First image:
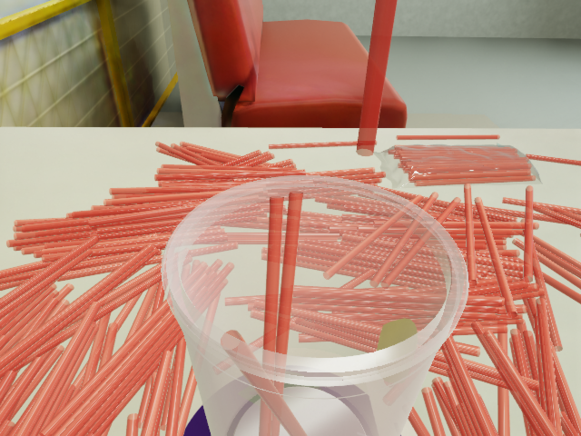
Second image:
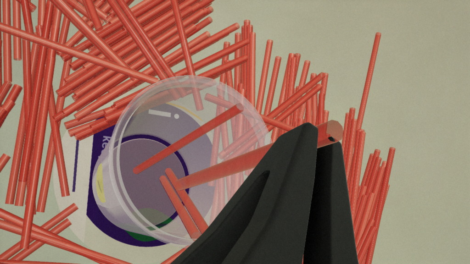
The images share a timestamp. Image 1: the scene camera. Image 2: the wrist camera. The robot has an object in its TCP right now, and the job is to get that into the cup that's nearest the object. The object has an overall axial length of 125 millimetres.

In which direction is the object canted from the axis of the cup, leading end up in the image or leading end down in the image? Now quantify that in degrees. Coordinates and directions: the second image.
down, 1°

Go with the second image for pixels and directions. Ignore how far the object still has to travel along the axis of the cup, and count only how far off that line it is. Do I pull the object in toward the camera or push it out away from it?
Push it out away from the camera, 23 mm.
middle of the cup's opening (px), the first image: (313, 246)
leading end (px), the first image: (364, 152)
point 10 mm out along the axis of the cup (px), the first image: (315, 220)
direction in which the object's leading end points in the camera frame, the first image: [-0.03, 0.82, 0.58]
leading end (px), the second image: (179, 184)
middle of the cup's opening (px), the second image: (198, 159)
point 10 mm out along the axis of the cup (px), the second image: (205, 156)
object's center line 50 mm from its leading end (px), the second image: (219, 171)
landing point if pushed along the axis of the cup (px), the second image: (165, 189)
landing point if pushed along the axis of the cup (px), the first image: (356, 214)
